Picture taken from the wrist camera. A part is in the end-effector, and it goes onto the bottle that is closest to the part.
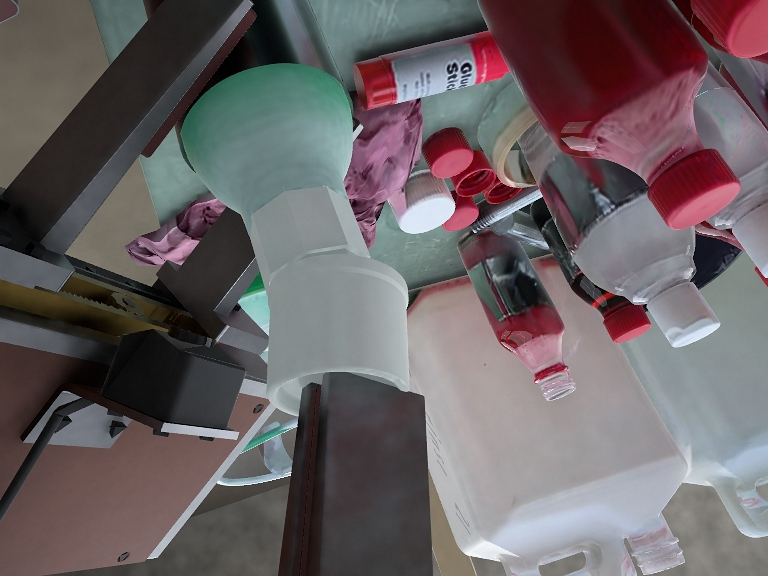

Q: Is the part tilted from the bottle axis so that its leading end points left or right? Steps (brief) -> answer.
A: Leading end at (338, 288)
10 mm back along its center line: (338, 328)
If it were straight, that would be at (352, 327)
The difference has a component of 13.1 px left
At about 4.59 px/mm, that's 13.1 / 4.59 = 2.9 mm
Its tail end leans asin(2.9 / 10) = 17° that way, so its leading end points right
Answer: right
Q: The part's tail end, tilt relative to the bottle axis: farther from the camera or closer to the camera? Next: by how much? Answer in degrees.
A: closer, 6°
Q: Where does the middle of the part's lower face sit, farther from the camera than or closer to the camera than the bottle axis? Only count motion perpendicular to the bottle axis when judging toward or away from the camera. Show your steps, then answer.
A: Leading end at (338, 288), bottle at (319, 276)
Gap along the axis ≈ 6.6 mm
Pushed straight on, it lands at (330, 264)
Its miss has a component of 7.6 px closer to the camera
Scale that way ≈ 2.06 px/mm
Offset = 7.6 / 2.06 = 3.7 mm
Answer: closer
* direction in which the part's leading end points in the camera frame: [-0.04, -0.85, 0.52]
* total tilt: 18°
